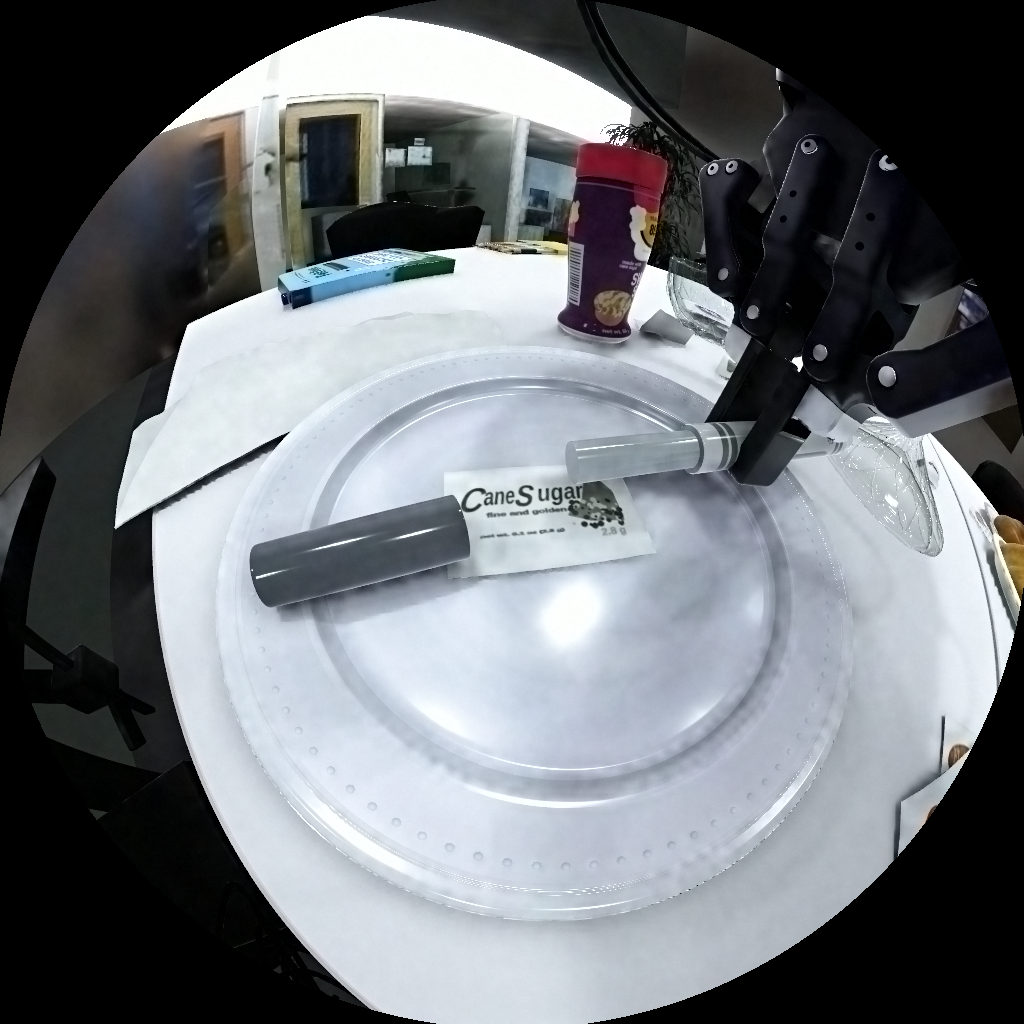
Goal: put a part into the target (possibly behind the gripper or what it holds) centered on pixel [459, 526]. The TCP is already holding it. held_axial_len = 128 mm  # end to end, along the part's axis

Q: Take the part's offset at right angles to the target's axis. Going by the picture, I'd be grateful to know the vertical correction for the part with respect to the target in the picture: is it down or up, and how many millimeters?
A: Down, 8.6 mm
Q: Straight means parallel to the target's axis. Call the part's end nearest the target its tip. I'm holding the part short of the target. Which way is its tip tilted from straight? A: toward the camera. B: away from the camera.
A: B
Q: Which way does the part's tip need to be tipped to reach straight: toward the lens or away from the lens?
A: Toward the lens, by 14°.
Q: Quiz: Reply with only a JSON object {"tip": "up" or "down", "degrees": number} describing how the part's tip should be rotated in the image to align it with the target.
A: {"tip": "down", "degrees": 5}
